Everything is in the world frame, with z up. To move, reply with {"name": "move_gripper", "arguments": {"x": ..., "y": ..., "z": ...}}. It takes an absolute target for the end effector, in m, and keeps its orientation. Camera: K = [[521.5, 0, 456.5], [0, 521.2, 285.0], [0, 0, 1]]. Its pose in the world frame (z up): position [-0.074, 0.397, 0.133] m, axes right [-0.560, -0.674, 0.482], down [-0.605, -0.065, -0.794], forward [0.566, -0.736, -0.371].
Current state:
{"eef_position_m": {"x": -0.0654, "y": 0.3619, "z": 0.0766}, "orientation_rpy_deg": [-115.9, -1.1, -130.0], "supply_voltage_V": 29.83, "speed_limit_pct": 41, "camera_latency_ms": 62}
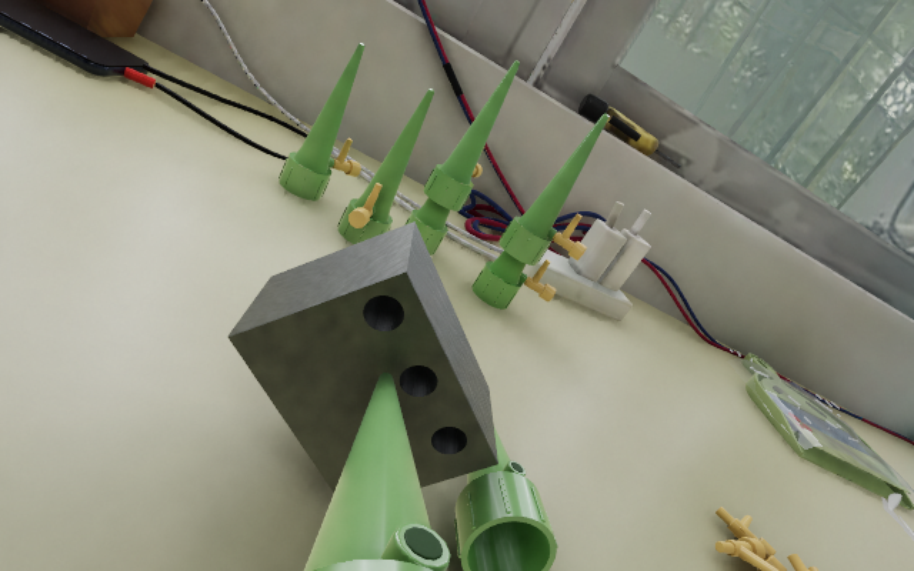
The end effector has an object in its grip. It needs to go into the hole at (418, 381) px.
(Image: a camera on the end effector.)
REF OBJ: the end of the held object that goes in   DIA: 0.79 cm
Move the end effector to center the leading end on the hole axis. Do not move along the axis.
{"name": "move_gripper", "arguments": {"x": -0.0709, "y": 0.3550, "z": 0.0782}}
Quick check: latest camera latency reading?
62 ms
